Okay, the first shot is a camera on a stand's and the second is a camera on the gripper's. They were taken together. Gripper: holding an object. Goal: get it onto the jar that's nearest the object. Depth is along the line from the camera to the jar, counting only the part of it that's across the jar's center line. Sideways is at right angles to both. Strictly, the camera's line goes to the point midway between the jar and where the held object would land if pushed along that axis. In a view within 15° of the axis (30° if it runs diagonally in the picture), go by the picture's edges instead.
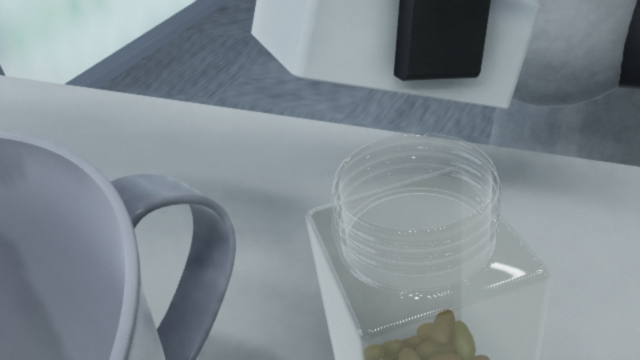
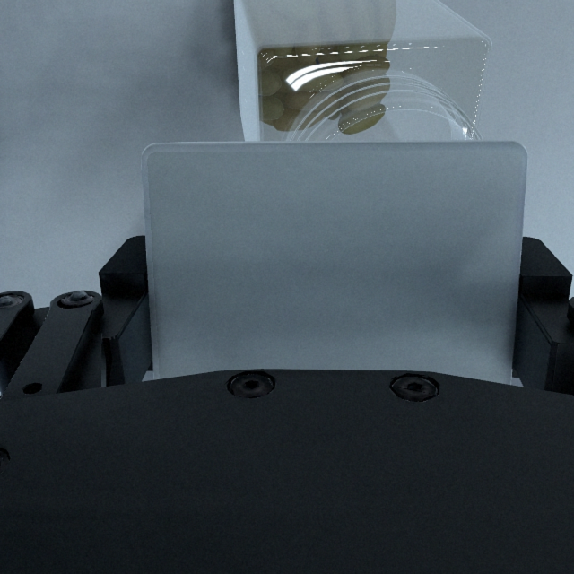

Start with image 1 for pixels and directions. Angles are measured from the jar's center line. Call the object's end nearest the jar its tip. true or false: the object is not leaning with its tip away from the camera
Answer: true

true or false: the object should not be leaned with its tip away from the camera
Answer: false

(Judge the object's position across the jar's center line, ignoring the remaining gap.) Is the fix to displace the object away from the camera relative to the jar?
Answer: No

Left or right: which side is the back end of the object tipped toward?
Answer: Right

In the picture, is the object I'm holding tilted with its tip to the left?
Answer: Yes

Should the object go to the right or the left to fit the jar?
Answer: It should go to the right.
